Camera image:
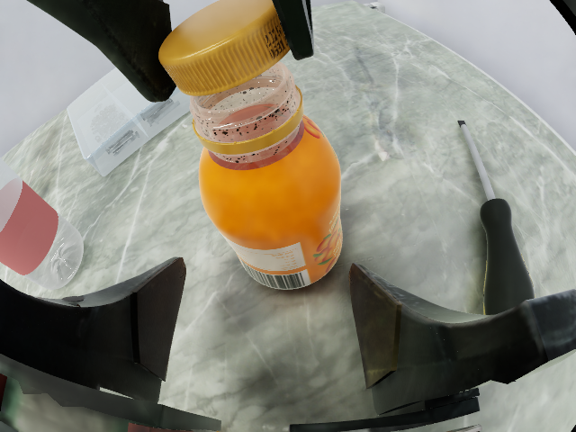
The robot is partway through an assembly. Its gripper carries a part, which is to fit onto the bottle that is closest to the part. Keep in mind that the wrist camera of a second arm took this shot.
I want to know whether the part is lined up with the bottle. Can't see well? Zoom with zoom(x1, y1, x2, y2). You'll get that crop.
zoom(130, 0, 370, 240)
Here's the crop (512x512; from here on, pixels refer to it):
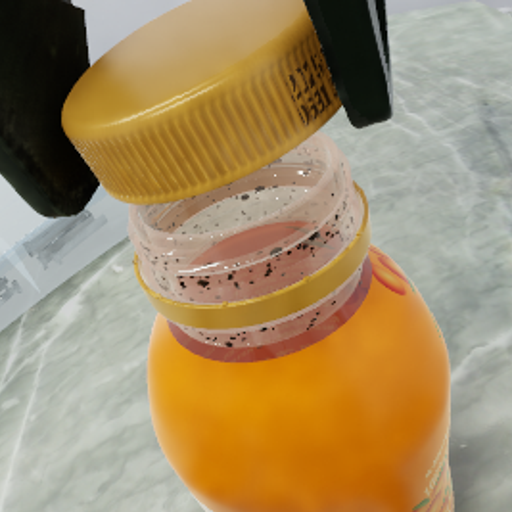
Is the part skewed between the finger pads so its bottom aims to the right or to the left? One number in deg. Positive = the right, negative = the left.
-0.1
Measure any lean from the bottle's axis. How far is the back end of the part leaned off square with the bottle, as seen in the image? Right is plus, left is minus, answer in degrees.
-9.7°
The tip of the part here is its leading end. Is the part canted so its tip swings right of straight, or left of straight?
Right
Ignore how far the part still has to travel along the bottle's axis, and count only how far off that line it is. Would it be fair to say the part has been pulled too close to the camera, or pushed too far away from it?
pulled
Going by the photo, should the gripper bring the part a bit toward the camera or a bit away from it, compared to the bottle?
A bit away from the camera, 1.1 mm.
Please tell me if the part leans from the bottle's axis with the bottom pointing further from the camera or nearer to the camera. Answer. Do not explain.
Further
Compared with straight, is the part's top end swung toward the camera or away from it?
The top end is swung toward the camera.
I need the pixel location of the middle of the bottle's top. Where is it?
[230, 173]
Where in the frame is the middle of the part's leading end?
[222, 111]
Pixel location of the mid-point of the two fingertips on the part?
[225, 116]
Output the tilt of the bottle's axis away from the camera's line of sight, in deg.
62.3 degrees
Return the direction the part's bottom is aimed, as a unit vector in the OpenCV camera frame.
[0.30, 0.43, 0.85]
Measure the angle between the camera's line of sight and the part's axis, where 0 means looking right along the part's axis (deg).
64.7 degrees
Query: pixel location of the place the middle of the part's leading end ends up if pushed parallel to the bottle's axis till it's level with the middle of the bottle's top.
[241, 173]
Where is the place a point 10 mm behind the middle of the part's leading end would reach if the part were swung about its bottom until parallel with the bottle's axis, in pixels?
[203, 50]
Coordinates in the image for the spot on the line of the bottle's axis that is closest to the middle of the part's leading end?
[211, 111]
